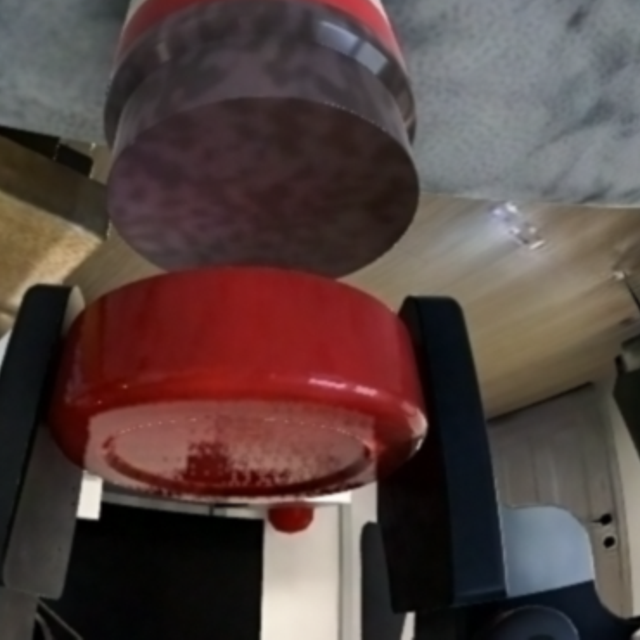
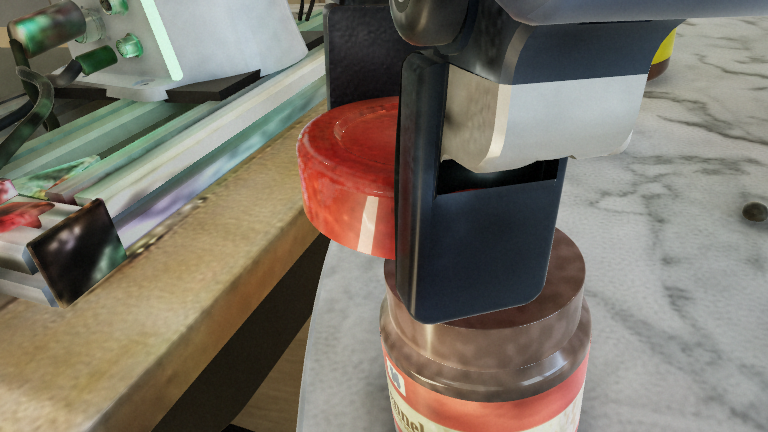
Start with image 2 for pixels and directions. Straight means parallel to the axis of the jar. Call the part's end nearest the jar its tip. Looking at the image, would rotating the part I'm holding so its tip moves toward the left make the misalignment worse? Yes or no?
Yes
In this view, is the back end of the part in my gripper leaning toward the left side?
No
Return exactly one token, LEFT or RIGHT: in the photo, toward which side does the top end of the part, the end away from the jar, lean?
RIGHT
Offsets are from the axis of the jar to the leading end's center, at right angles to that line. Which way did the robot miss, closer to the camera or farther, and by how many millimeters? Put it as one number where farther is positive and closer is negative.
-1.5 mm
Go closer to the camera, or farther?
Farther.
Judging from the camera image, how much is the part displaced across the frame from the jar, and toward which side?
10.8 mm toward the left
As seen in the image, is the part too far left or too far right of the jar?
Too far left
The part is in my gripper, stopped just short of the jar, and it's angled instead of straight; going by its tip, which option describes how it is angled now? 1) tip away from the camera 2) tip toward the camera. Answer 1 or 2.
2
